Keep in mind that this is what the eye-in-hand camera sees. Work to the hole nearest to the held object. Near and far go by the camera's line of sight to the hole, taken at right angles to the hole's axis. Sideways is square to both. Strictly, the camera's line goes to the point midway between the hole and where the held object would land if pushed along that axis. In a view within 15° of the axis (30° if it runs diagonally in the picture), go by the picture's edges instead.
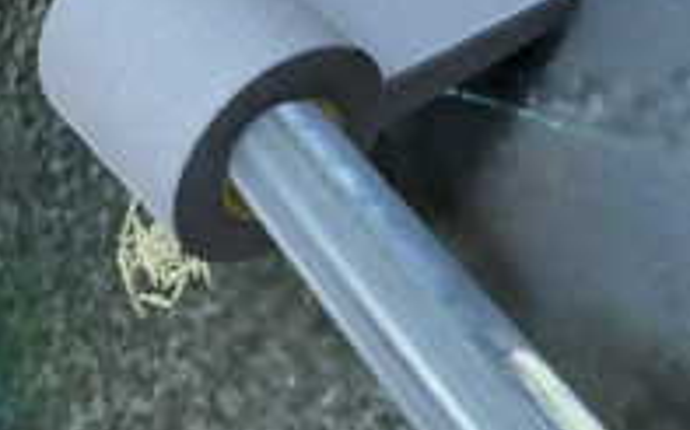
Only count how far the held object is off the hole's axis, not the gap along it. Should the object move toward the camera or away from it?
away
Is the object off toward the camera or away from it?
toward
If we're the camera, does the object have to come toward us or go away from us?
away from us
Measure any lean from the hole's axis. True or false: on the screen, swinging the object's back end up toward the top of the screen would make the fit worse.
False
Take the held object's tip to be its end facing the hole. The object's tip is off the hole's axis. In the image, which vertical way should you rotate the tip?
Down
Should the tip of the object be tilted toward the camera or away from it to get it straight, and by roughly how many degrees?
Toward the camera, 9°
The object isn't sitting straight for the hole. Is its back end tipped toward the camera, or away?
Toward
